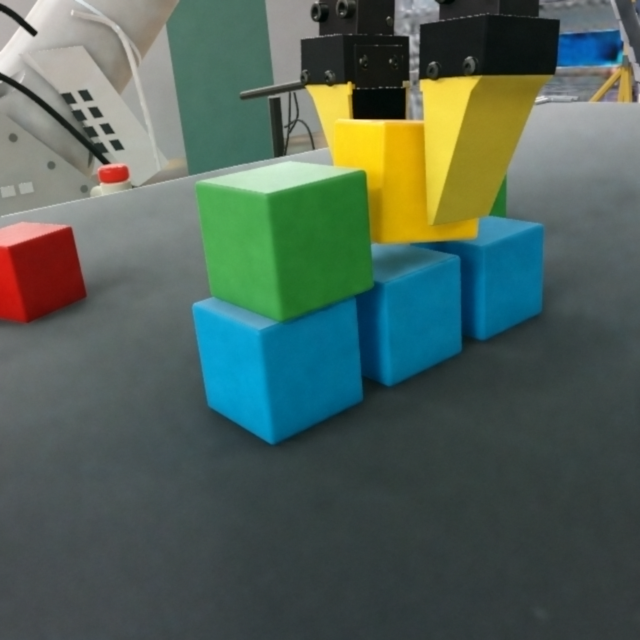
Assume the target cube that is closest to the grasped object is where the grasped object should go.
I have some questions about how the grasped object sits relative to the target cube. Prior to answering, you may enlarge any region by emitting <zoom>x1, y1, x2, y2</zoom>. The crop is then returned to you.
<zoom>320, 60, 600, 340</zoom>
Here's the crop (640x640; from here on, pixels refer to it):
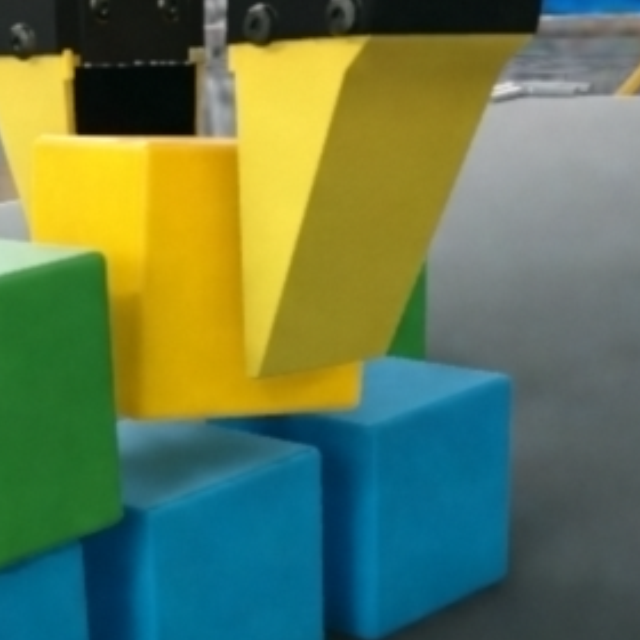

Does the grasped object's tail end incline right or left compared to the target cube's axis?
Right

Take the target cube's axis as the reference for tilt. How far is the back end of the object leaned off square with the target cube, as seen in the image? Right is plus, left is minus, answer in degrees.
6°

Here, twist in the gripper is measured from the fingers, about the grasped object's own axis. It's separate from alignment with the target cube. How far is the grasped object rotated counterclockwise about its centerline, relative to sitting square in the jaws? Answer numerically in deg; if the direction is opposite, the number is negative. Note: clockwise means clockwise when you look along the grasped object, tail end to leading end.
-16

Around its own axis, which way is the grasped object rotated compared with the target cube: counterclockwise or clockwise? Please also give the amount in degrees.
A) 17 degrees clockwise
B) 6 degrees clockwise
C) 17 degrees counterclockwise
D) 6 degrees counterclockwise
A

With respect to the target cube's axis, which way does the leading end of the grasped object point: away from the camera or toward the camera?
Toward

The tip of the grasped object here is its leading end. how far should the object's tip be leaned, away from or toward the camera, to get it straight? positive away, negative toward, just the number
+6°

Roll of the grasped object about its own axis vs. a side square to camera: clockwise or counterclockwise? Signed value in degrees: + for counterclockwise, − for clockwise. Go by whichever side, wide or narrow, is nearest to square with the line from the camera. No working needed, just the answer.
29

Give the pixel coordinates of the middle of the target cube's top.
x=149, y=456

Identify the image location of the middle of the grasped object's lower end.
x=187, y=395

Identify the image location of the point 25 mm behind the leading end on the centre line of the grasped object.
x=198, y=182

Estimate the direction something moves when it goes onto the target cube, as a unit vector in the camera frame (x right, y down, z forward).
[0.09, 0.93, 0.37]

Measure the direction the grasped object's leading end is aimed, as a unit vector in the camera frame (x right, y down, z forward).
[-0.02, 0.96, 0.29]

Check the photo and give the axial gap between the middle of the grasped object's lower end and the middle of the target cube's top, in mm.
7 mm

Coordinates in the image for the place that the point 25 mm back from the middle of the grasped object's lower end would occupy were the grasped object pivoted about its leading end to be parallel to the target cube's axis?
x=177, y=185
